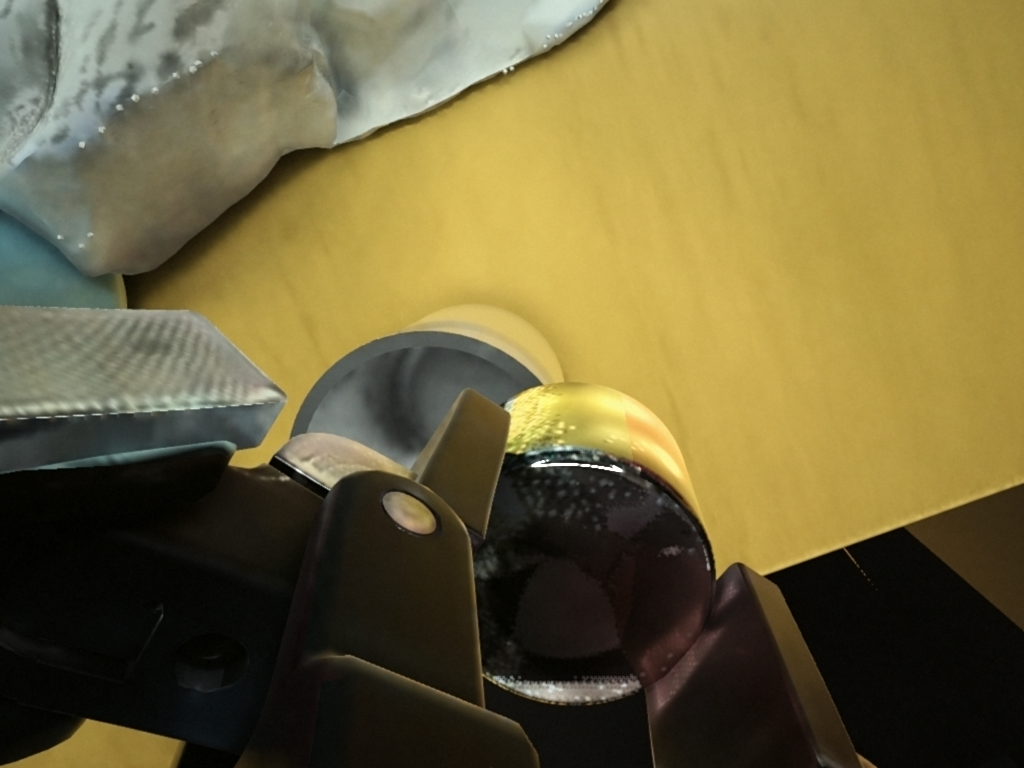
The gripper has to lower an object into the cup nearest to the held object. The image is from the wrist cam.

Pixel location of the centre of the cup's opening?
(431, 476)
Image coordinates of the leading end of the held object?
(571, 489)
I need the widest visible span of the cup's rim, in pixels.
263 px
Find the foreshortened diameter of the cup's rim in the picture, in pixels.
248 px
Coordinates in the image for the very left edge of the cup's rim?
(304, 443)
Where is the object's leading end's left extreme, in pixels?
(461, 461)
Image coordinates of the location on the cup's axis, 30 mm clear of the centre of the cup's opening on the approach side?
(401, 534)
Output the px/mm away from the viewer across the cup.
4.8
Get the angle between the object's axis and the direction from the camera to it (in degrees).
23°
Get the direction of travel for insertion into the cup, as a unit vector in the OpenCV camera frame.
[0.06, -0.19, 0.98]
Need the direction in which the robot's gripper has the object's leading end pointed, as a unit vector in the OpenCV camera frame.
[0.07, -0.27, 0.96]
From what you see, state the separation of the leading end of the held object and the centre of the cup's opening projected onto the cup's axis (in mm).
23.4 mm
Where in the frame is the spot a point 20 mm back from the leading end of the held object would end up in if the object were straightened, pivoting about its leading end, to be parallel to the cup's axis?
(573, 536)
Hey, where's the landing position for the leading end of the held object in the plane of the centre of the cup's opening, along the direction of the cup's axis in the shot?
(569, 450)
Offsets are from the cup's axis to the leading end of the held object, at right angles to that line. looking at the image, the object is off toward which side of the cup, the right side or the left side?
the right side
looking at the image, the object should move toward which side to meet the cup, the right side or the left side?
the left side
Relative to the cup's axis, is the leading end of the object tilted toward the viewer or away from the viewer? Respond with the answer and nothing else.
Toward
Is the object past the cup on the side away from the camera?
No
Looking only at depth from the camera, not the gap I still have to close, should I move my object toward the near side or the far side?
Toward the far side.
